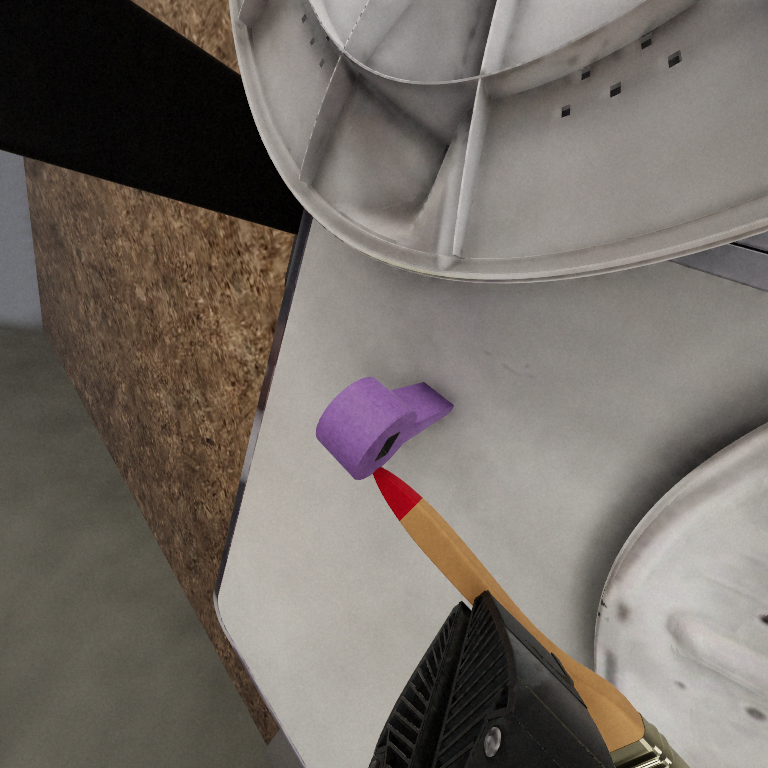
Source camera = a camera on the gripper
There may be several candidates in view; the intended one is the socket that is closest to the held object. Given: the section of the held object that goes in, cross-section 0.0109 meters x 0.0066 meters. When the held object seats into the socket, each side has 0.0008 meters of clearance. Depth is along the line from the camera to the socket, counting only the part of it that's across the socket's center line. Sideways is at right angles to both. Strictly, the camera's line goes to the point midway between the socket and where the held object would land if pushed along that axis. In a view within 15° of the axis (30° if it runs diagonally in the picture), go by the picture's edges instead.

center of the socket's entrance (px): [387, 446]
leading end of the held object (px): [376, 470]
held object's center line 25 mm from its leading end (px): [420, 520]
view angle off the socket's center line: 75°
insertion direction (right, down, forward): [-0.70, -0.59, 0.39]
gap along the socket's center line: 3.4 mm
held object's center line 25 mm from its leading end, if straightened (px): [423, 517]
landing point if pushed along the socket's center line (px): [370, 464]
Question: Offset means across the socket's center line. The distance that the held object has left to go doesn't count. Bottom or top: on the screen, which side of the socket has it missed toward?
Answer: bottom
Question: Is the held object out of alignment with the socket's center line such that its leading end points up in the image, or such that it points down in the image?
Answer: up
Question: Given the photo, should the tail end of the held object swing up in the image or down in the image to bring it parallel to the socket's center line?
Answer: up
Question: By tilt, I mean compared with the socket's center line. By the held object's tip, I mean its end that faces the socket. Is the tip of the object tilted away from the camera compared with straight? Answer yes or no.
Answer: no
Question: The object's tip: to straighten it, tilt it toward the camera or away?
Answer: Away, by 5°.
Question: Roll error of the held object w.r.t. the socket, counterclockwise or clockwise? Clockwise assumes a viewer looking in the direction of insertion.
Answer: clockwise
